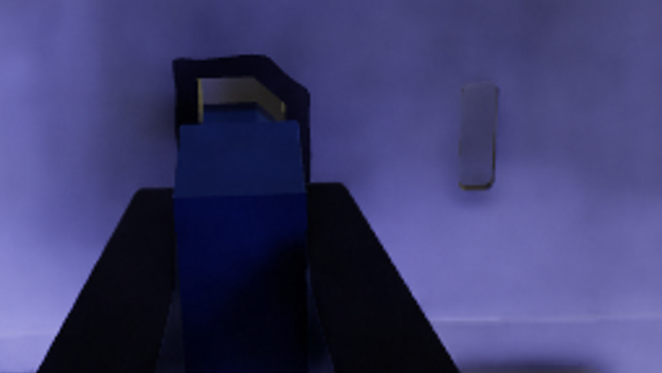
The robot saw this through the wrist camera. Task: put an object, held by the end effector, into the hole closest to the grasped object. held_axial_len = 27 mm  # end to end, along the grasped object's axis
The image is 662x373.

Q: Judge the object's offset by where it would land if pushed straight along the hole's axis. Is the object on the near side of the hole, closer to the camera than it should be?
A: Yes
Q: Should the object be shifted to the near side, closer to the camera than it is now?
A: No
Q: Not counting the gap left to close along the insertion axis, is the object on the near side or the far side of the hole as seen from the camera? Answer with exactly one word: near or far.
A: near
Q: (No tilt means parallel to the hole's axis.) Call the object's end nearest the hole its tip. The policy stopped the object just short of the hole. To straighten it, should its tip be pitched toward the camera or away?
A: Its tip should be pitched toward the camera.
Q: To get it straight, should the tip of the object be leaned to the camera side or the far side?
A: Lean it 4° to the camera side.
